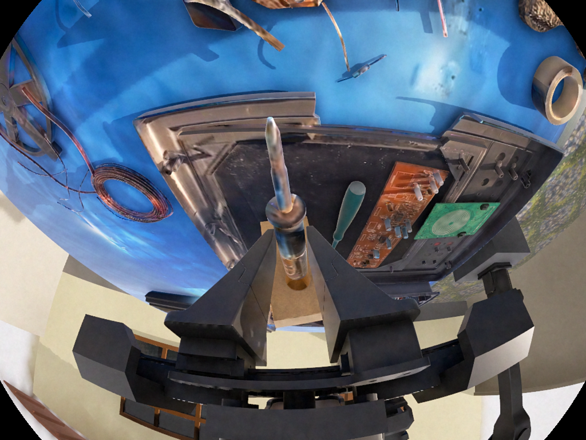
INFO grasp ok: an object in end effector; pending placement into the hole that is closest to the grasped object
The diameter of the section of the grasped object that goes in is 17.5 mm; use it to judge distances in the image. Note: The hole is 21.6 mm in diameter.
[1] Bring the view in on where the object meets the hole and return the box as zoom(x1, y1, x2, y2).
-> zoom(250, 210, 350, 310)
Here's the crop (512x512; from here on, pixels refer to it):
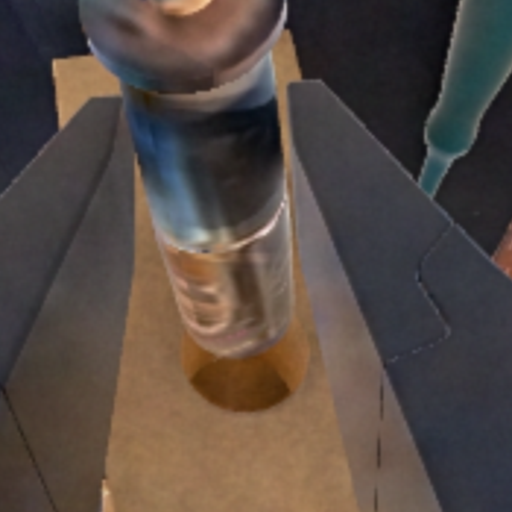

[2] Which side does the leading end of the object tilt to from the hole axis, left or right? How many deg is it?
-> 6° right

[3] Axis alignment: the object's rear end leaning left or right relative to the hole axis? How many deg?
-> 6° left

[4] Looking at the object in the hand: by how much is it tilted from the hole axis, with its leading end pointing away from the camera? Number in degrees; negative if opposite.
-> 2

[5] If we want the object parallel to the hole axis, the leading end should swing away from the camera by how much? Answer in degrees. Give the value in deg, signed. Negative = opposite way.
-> -2

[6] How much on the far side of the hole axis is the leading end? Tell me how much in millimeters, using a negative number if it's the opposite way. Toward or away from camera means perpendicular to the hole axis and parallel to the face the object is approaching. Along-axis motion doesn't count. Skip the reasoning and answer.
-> -0.4
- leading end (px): (238, 308)
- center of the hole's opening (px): (244, 351)
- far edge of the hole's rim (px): (251, 292)
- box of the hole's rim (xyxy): [180, 292, 309, 412]
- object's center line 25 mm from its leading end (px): (225, 240)
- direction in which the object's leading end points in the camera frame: [0.08, 0.56, 0.83]
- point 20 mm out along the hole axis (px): (250, 305)
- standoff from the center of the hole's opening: 19.1 mm
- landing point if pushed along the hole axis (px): (233, 351)
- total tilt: 6°
